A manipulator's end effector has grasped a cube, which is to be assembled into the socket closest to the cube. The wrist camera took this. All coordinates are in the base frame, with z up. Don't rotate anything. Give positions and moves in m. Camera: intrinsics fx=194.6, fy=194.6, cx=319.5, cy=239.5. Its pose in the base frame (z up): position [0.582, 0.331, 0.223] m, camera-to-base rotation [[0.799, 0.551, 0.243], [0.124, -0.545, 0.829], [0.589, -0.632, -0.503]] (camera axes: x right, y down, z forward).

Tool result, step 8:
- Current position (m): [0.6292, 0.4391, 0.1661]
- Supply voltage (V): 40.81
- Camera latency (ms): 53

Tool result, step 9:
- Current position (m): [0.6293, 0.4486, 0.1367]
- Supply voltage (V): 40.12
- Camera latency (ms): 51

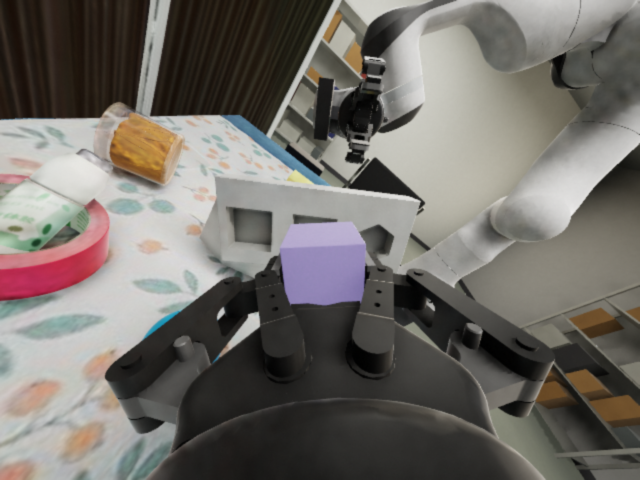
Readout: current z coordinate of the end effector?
0.1367 m
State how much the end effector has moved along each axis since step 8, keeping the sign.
[0.0001, 0.0095, -0.0294]
